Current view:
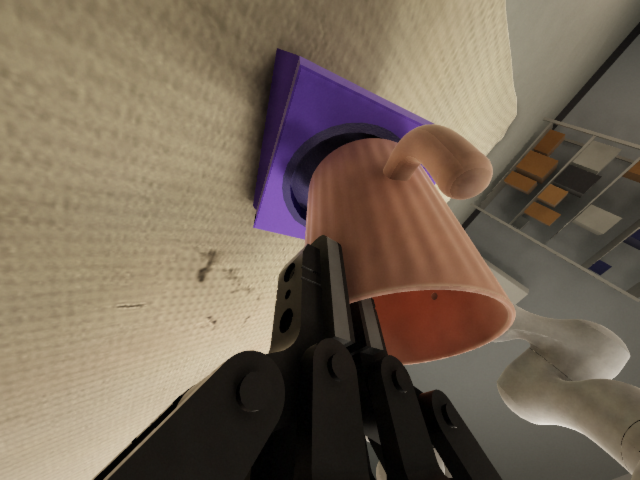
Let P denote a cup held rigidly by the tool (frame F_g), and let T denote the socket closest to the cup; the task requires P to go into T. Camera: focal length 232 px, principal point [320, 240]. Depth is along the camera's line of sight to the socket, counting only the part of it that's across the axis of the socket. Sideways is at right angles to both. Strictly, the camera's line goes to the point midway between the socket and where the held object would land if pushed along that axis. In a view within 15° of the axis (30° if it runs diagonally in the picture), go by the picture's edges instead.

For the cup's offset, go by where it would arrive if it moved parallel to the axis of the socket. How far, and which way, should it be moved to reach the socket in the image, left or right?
10.3 mm left
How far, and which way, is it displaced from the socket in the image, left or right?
10.3 mm right
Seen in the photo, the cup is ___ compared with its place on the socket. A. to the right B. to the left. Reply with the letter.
A
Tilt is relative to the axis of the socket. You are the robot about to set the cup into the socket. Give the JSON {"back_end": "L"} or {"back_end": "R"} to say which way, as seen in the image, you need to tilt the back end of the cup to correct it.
{"back_end": "R"}
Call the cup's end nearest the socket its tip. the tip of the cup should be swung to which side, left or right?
left
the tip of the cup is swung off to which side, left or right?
right
